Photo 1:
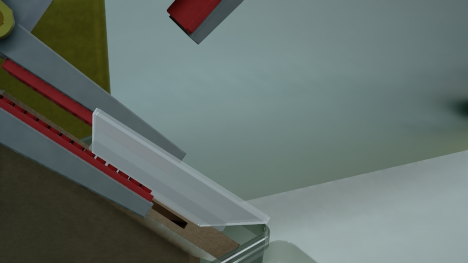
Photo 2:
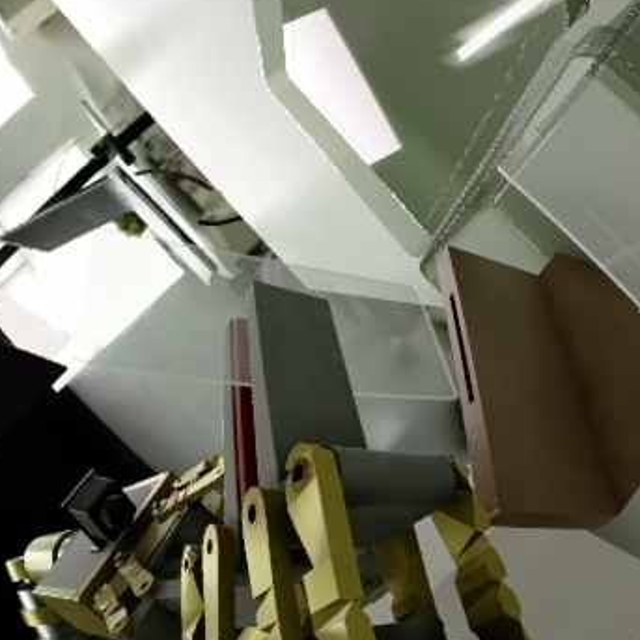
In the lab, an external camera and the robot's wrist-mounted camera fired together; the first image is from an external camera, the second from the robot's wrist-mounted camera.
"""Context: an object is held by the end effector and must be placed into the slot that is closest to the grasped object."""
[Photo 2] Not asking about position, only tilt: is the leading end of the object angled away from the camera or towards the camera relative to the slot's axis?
Away

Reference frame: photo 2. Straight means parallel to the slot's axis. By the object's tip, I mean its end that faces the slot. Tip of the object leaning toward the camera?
No

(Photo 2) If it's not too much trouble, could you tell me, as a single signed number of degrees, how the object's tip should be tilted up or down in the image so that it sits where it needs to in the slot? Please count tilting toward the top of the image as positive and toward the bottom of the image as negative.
-7°

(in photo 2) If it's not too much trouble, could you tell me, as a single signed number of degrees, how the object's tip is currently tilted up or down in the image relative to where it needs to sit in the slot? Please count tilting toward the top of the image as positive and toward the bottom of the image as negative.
+7°

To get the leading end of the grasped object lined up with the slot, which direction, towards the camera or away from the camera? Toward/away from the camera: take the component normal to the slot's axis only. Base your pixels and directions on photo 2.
Towards
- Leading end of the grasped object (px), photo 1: (147, 191)
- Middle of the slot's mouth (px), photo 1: (135, 193)
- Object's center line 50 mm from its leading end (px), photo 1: (159, 182)
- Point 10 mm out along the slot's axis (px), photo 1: (142, 194)
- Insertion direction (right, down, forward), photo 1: [-0.40, 0.05, 0.92]
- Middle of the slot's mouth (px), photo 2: (461, 343)
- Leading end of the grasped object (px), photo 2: (435, 338)
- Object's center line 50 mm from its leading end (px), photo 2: (296, 321)
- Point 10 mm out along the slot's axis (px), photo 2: (435, 336)
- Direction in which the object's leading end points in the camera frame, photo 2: [0.91, 0.20, 0.36]
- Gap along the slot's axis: 8.8 mm
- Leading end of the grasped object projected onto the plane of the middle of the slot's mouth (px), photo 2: (457, 344)
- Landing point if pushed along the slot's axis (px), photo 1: (140, 190)

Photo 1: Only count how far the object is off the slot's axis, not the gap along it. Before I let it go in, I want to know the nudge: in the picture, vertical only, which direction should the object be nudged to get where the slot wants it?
Down
